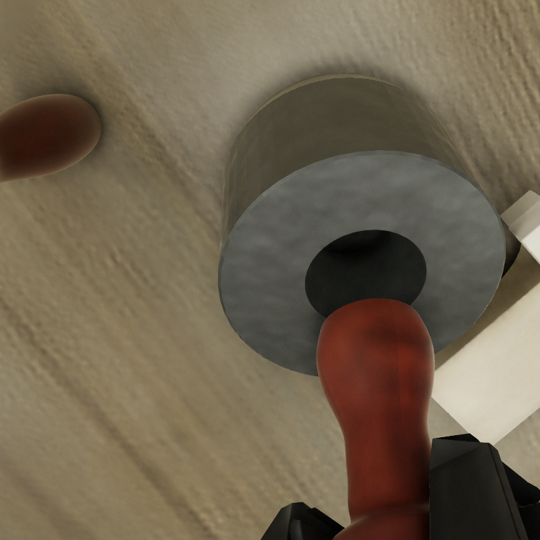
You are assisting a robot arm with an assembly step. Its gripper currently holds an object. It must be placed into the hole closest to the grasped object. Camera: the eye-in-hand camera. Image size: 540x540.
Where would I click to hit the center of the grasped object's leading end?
(371, 329)
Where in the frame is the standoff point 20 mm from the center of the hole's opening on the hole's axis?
(384, 348)
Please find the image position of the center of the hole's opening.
(366, 280)
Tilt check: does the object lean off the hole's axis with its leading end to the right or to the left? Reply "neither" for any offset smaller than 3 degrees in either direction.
right
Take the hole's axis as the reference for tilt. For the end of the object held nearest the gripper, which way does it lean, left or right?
left
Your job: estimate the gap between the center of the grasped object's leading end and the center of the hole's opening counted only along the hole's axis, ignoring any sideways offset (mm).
6
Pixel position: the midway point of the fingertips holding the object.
(400, 495)
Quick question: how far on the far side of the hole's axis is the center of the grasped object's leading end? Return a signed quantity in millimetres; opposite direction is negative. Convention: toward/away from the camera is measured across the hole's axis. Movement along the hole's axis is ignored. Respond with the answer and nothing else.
9
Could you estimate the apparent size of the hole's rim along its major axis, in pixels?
123
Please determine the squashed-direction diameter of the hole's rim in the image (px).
93
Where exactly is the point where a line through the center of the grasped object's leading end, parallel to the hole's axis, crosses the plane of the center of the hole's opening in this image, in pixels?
(366, 311)
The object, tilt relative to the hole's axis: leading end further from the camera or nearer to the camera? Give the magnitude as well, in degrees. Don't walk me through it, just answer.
8 degrees nearer
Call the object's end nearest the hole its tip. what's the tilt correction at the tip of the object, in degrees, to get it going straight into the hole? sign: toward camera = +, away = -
-8°
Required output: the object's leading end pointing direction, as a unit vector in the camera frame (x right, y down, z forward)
[-0.10, -0.66, 0.75]
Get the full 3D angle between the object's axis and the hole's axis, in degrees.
10
